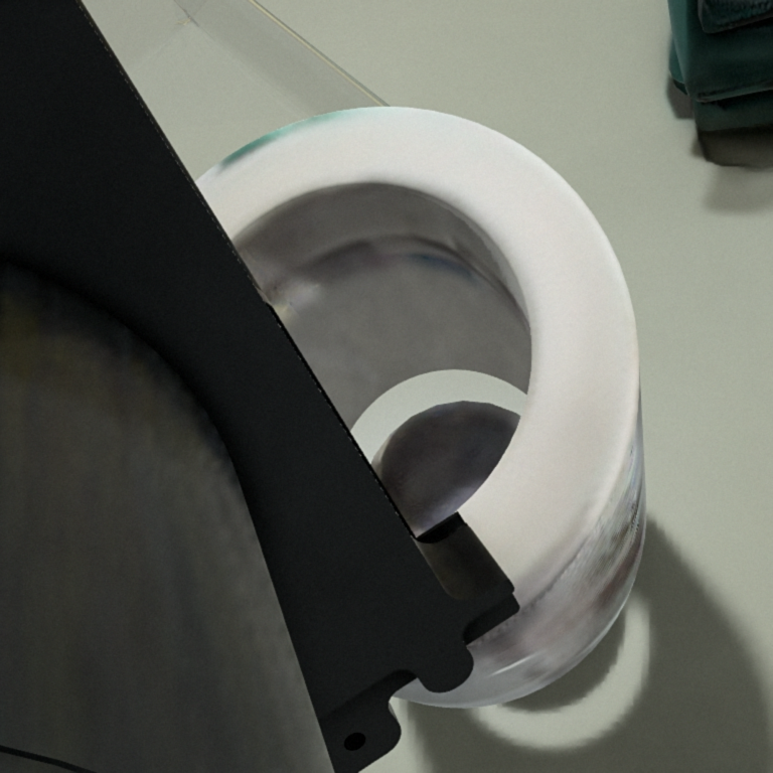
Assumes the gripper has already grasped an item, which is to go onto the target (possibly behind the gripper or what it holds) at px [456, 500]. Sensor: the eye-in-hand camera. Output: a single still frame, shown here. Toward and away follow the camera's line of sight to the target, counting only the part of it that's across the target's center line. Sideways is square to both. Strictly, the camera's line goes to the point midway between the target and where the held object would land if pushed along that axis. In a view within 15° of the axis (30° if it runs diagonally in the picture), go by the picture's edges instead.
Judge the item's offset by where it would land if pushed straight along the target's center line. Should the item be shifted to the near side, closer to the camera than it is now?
No

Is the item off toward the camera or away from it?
toward
